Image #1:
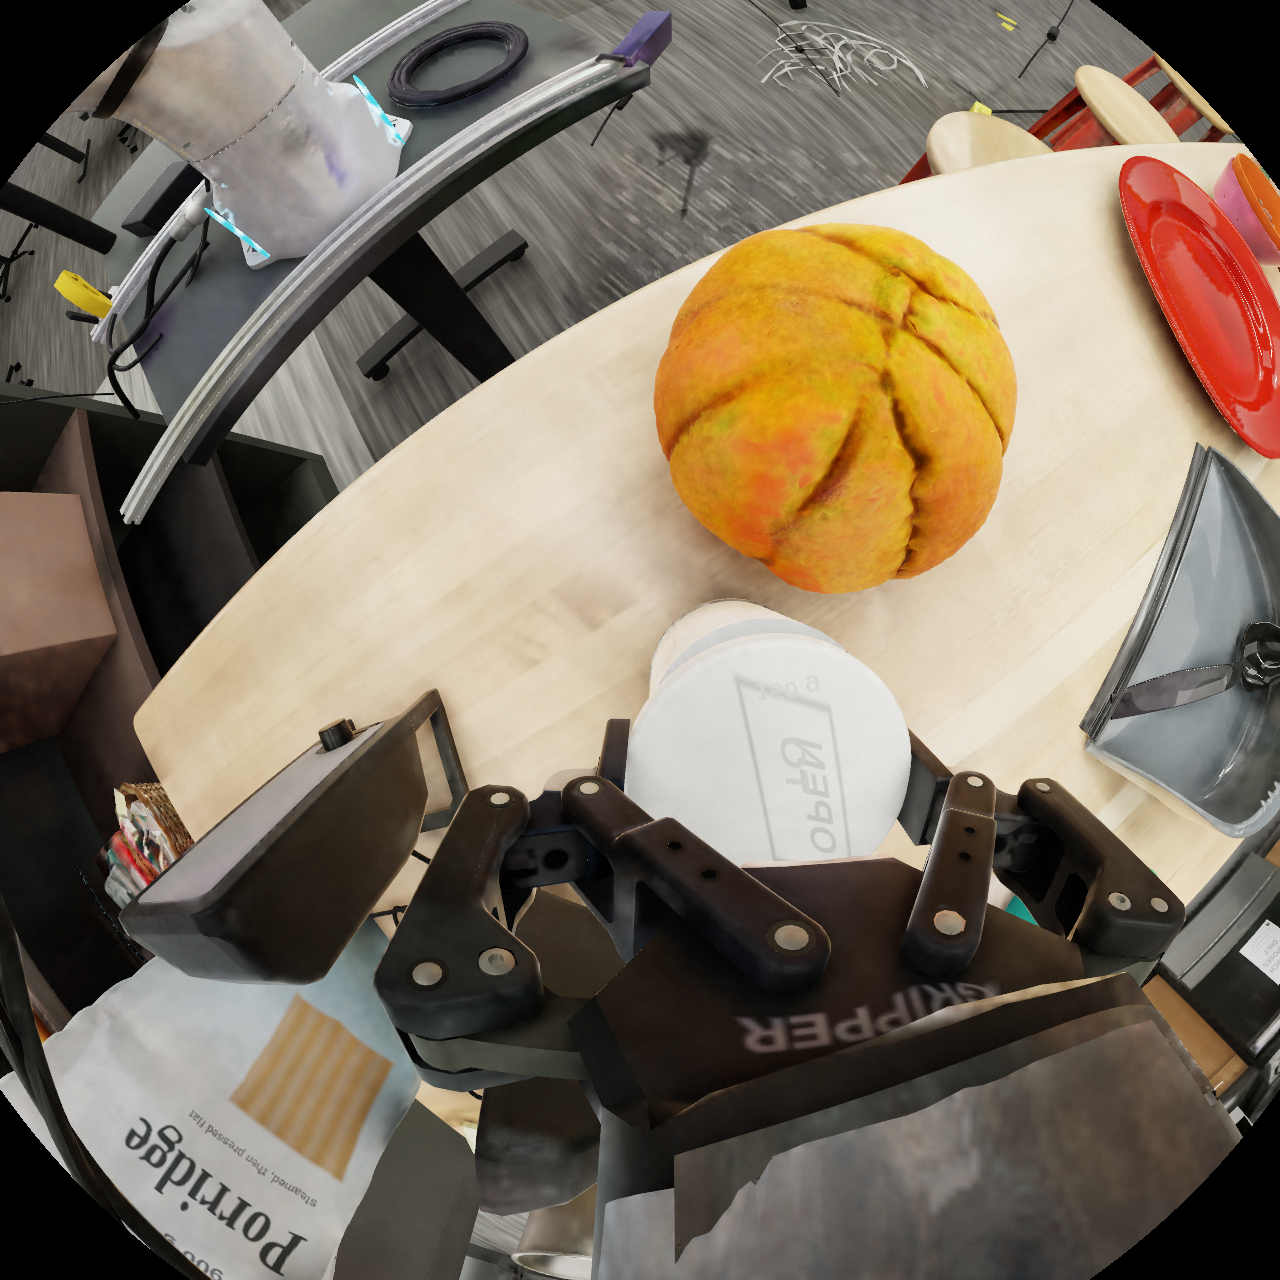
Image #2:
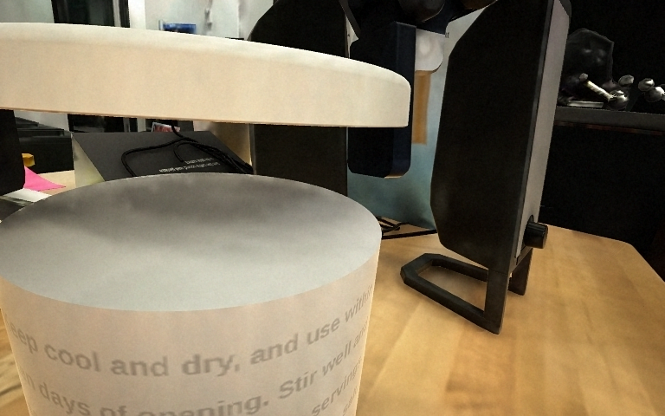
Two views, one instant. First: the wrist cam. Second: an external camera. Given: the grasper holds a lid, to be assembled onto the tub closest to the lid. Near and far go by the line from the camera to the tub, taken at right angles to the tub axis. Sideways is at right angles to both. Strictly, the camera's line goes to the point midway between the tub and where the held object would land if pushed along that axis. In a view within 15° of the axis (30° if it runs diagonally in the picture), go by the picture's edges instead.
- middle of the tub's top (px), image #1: (764, 737)
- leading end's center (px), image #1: (768, 775)
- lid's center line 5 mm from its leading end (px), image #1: (771, 782)
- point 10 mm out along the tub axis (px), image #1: (770, 747)
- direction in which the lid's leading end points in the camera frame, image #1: [0.03, -0.17, 0.98]
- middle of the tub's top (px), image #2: (219, 209)
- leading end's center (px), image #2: (225, 115)
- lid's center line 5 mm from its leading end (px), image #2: (224, 91)
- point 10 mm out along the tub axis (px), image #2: (219, 166)
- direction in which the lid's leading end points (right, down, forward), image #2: [-0.06, 0.96, 0.28]
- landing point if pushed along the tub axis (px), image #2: (225, 202)
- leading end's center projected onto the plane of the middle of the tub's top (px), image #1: (756, 751)
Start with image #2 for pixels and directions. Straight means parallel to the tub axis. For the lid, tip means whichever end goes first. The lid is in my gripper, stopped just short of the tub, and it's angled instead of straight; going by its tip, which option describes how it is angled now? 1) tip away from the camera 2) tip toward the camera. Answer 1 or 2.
2
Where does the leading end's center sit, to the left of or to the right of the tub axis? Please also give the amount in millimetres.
1.4 mm right
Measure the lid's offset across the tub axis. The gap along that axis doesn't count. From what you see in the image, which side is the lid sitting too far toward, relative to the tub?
The right
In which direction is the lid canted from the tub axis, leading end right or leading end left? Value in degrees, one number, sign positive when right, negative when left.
1.5
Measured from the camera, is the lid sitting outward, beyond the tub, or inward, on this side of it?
Outward
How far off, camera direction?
4.9 mm too far from the camera.
